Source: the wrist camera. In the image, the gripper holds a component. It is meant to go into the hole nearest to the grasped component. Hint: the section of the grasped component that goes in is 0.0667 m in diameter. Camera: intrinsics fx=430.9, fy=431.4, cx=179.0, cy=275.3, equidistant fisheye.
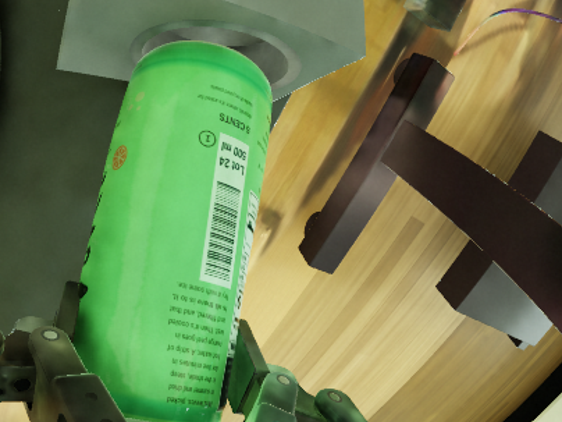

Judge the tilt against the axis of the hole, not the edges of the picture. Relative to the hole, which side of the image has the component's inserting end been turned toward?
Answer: Right

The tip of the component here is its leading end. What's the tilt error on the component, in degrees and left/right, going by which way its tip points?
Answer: 4° right

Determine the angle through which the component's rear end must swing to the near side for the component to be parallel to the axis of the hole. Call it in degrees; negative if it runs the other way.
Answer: -14

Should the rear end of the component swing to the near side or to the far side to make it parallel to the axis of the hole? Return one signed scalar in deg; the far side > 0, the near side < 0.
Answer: 14

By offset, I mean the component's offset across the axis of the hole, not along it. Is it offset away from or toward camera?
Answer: Away

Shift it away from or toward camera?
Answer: Toward
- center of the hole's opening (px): (214, 62)
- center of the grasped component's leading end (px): (203, 80)
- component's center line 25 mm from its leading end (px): (194, 123)
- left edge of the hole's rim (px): (141, 56)
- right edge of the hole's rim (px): (287, 73)
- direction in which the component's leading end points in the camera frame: [0.18, -0.97, 0.19]
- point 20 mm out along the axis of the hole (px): (210, 100)
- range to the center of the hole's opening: 21.2 cm
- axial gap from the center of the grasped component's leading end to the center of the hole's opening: 9 mm
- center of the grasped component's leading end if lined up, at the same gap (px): (213, 79)
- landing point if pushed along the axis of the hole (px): (205, 64)
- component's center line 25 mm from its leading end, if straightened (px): (198, 128)
